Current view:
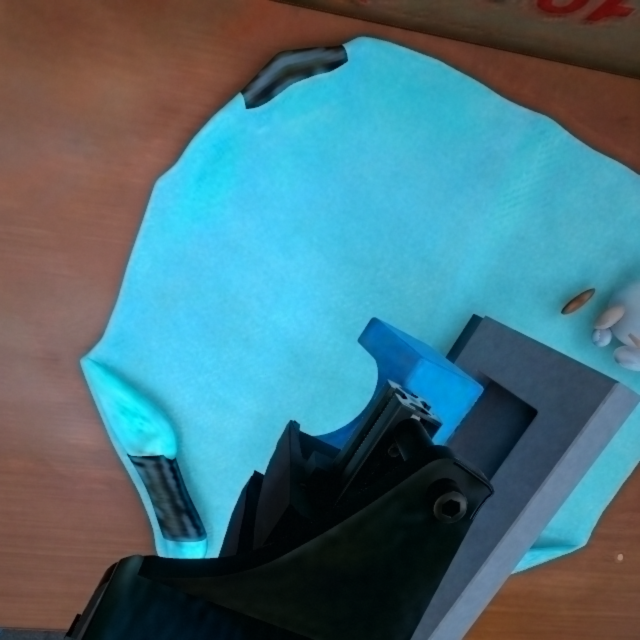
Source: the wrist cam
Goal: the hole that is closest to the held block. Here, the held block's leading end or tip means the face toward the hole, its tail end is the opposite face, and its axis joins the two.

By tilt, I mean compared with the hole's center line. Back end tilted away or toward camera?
toward
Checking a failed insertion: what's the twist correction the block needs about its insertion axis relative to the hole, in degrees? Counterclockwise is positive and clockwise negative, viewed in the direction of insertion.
2°
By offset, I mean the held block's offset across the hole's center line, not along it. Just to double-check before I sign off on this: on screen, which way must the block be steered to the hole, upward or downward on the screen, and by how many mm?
Downward, 1 mm
